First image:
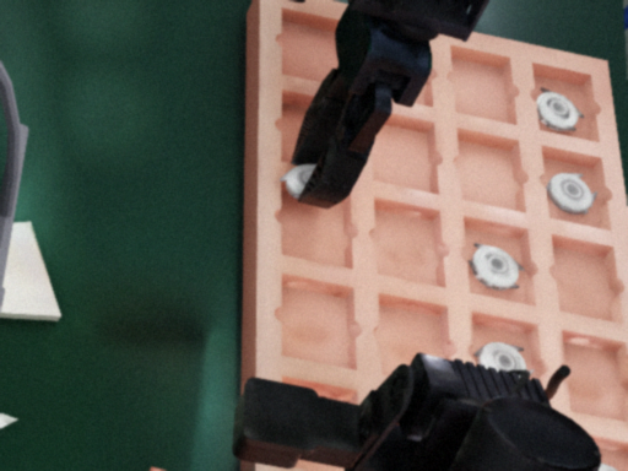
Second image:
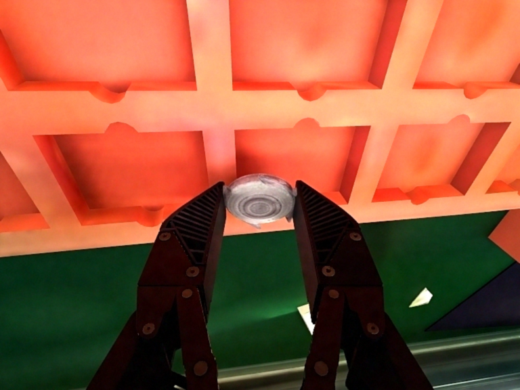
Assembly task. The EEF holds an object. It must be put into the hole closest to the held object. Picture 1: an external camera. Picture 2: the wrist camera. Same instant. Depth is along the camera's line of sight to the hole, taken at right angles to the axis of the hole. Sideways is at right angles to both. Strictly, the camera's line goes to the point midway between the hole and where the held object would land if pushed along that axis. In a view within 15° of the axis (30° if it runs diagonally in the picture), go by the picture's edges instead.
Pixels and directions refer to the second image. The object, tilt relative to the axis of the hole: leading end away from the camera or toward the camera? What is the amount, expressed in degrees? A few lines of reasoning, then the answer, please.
Leading end at (259, 194)
10 mm back along its center line: (259, 208)
If it were straight, that would be at (262, 204)
The difference has a component of 2.4 px away from the camera
At about 1.31 px/mm, that's 2.4 / 1.31 = 1.8 mm
Its back end leans asin(1.8 / 10) = 10° that way, so its leading end points toward the camera
Final answer: Toward, 10 degrees

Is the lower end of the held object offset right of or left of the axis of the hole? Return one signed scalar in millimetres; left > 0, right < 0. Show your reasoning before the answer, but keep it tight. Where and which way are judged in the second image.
Leading end at (259, 194), hole at (299, 171)
Gap along the axis ≈ 9.9 mm
Pushed straight in, it lands at (257, 185)
Its miss has a component of 44.1 px left
Scale that way ≈ 1.58 px/mm
Offset = 44.1 / 1.58 = 27.9 mm
Final answer: 27.9
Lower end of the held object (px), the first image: (311, 187)
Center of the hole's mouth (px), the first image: (316, 222)
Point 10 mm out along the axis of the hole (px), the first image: (321, 215)
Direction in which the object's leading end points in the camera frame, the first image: [-0.10, 0.73, 0.67]
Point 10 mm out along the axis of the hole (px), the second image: (303, 180)
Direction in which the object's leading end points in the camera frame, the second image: [0.00, -0.79, 0.61]
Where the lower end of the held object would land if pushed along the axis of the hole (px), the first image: (306, 194)
